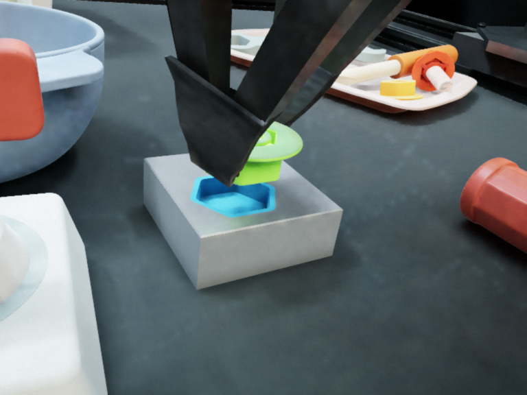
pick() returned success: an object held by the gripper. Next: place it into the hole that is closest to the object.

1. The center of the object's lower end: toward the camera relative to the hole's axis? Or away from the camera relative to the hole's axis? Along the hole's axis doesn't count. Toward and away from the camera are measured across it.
toward
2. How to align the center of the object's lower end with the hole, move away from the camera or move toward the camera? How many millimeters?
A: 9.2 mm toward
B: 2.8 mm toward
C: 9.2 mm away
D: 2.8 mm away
D
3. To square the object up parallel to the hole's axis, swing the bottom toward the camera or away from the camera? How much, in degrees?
away, 1°
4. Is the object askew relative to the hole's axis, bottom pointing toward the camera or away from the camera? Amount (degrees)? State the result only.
toward, 1°
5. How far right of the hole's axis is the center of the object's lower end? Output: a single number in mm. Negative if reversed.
1.7
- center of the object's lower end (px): (242, 167)
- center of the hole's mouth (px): (234, 193)
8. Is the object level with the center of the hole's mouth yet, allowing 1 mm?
no
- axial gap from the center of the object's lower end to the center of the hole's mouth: 11.4 mm
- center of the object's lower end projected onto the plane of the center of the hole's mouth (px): (238, 197)
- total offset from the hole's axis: 3.3 mm
